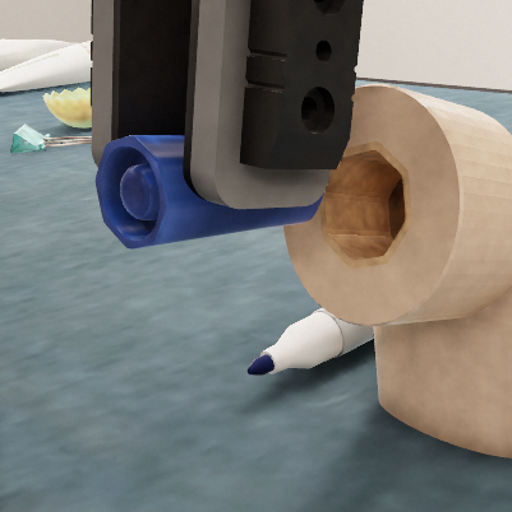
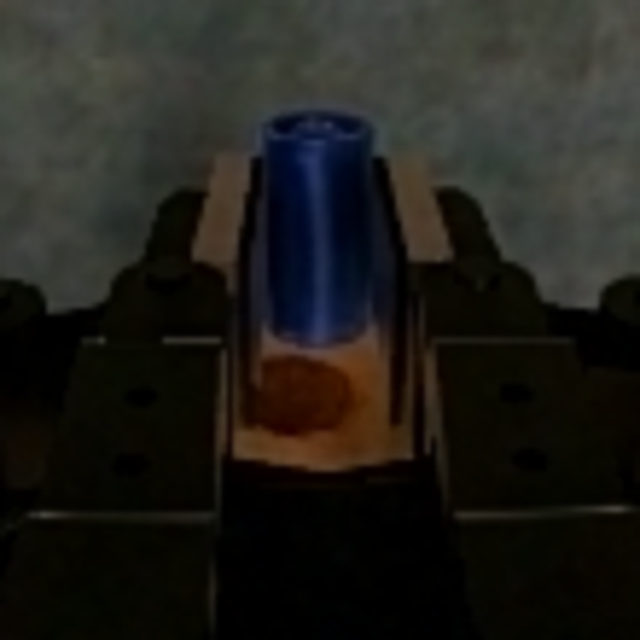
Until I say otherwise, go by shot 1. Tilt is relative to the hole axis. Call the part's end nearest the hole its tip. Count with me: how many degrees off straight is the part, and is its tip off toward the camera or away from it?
3 degrees, away from the camera.
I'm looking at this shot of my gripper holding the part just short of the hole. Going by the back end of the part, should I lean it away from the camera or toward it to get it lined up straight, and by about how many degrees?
Away from the camera, 3°
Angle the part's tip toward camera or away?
toward
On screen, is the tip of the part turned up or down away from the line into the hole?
up
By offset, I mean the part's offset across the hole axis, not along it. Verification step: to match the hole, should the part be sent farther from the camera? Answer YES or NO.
NO
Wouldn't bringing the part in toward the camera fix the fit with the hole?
Yes
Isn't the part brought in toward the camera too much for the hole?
No
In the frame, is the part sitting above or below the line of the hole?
Above
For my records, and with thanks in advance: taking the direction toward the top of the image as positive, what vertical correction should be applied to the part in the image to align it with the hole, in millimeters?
-3 mm
